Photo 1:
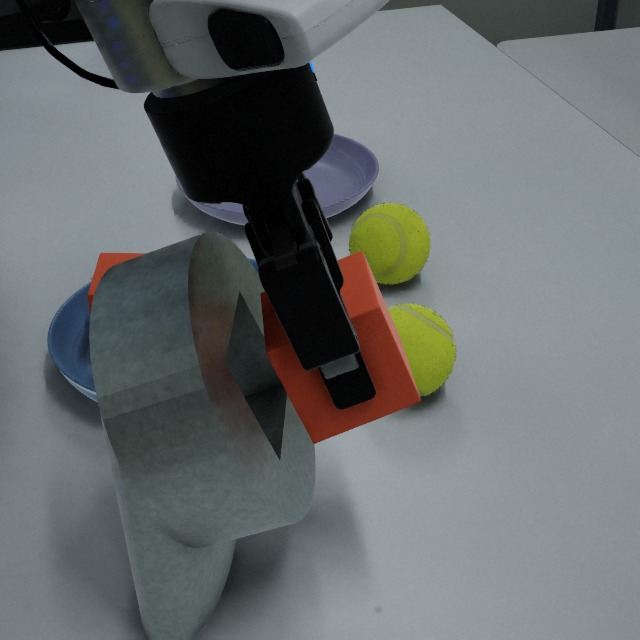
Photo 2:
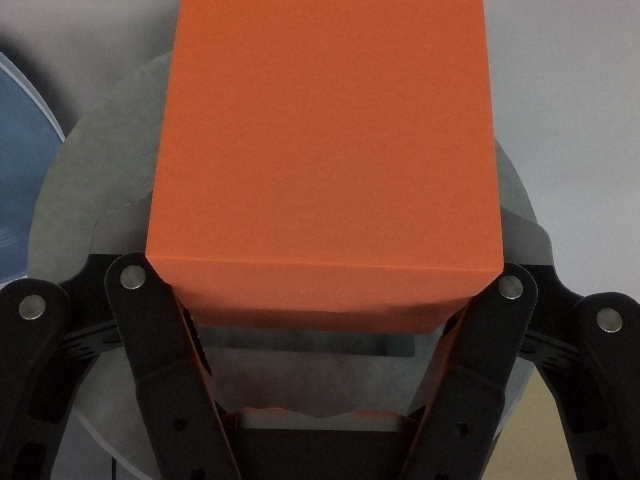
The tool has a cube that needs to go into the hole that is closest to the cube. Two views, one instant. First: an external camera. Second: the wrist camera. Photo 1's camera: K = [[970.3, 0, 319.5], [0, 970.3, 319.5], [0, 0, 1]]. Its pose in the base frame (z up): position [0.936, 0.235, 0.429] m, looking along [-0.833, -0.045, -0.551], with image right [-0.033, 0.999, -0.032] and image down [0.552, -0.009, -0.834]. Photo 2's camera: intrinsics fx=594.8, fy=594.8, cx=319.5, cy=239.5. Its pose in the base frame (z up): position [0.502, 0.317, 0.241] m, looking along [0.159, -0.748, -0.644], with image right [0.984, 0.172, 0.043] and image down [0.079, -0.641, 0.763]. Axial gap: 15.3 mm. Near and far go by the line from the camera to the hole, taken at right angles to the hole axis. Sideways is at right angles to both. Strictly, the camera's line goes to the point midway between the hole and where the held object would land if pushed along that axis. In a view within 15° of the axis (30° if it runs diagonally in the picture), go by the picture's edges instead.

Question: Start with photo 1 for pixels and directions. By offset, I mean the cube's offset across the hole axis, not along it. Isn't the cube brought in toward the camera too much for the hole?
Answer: Yes
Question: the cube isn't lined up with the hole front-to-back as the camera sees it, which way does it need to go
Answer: back, away from the camera
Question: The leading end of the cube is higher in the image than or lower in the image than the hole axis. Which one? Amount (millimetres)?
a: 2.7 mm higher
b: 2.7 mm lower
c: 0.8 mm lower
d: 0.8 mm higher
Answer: c
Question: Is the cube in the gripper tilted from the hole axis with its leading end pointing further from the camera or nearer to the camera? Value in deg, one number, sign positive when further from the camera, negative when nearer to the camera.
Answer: -7
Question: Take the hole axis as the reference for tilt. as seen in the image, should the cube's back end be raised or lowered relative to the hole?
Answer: it should be lowered.
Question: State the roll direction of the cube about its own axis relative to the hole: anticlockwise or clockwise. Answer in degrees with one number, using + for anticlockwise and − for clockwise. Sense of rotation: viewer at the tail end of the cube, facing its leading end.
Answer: -1
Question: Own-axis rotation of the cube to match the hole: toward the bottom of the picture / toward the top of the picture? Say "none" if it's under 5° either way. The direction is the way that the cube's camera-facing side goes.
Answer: none
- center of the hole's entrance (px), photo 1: (259, 373)
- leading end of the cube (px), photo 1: (286, 367)
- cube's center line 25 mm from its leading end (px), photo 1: (330, 349)
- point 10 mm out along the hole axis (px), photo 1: (276, 368)
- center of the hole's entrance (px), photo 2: (306, 242)
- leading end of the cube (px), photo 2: (319, 224)
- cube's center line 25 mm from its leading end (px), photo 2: (323, 185)
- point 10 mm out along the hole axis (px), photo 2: (312, 231)
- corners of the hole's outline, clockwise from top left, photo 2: (205, 134), (409, 156), (415, 358), (183, 345)
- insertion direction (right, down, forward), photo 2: [-0.18, 0.34, 0.93]
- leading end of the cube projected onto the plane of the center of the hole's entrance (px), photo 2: (310, 242)
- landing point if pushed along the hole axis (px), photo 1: (259, 375)
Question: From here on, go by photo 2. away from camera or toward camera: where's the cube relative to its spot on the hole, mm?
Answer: away from camera, 0.6 mm
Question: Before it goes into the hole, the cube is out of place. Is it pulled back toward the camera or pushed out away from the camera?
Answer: Pushed out
